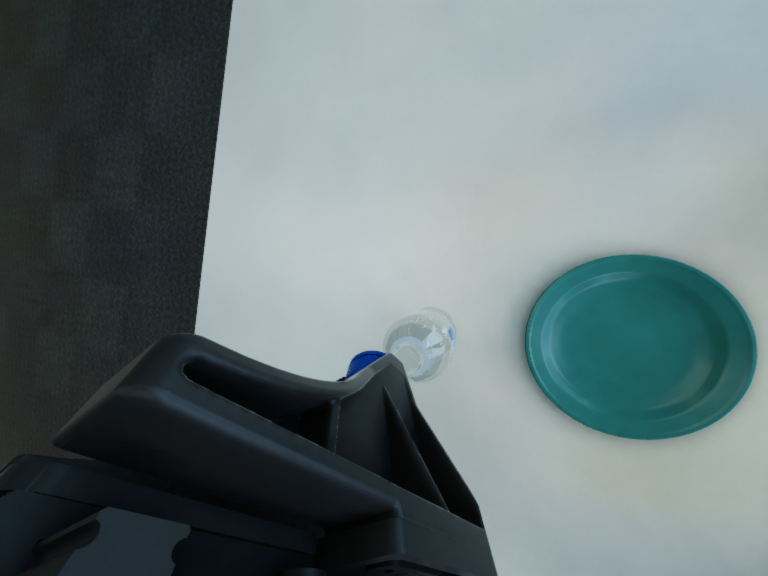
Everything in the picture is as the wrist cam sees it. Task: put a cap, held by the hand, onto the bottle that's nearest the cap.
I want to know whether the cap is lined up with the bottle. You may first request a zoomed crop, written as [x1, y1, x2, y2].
[340, 300, 460, 420]
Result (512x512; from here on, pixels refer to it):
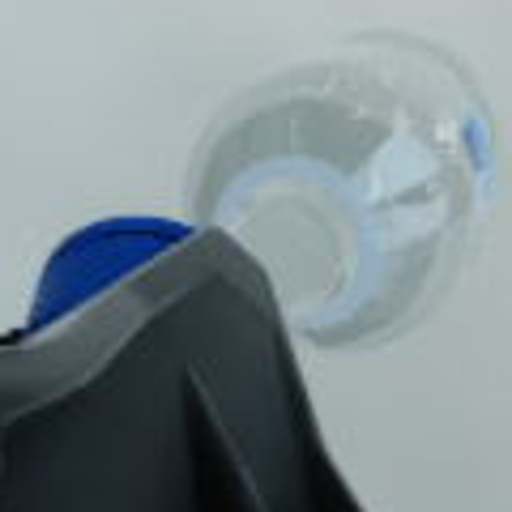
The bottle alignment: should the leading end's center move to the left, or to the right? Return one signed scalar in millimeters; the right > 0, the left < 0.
+5.7
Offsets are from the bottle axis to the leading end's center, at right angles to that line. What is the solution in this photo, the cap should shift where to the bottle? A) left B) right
B
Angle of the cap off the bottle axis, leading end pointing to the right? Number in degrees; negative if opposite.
-10
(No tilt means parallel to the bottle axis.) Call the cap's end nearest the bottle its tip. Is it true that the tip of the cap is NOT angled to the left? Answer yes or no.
no
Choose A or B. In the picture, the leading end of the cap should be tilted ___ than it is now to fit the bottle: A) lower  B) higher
A
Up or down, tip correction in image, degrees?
Down 24°
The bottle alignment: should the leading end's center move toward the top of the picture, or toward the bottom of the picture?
down
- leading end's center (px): (149, 304)
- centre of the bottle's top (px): (277, 262)
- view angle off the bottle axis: 22 deg
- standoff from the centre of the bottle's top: 48.0 mm
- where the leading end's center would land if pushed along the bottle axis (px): (246, 216)
